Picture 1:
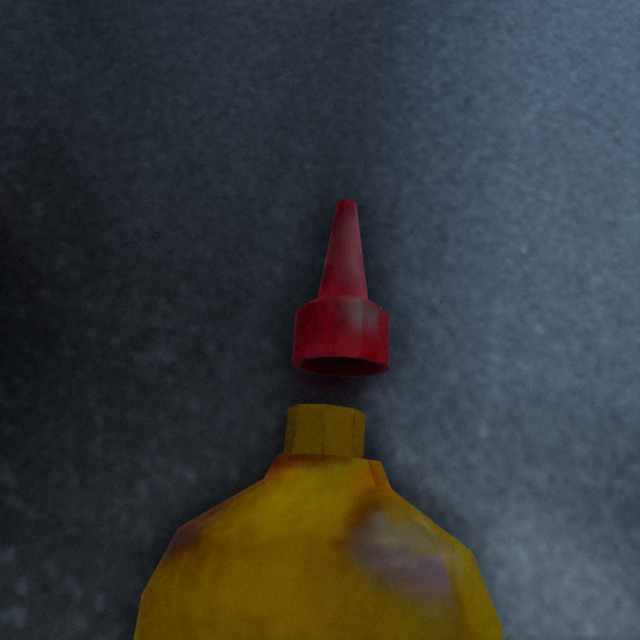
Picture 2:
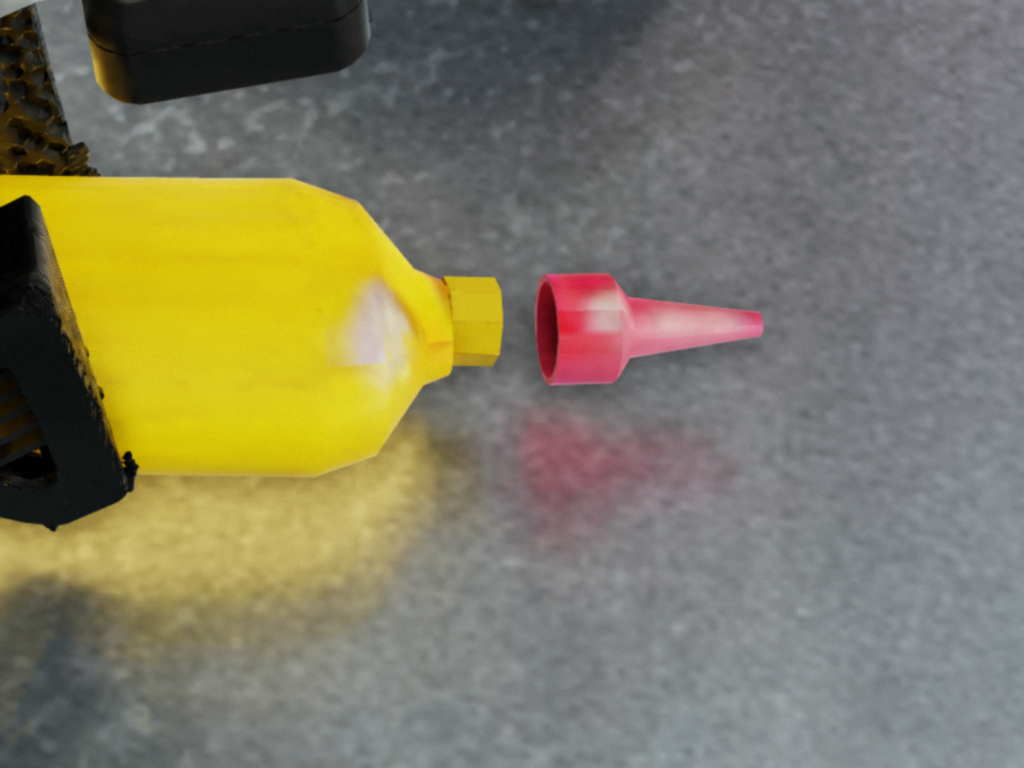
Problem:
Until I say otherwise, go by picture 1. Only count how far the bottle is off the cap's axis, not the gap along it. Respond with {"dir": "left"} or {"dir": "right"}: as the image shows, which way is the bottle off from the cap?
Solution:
{"dir": "left"}

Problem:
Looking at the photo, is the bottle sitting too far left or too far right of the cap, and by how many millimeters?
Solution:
Too far left, 2.2 mm

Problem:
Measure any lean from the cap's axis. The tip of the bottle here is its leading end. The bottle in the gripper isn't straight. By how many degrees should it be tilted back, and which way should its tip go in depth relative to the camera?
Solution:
3°, tip toward the camera

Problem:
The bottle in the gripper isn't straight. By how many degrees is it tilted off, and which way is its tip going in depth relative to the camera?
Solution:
3°, tip away from the camera
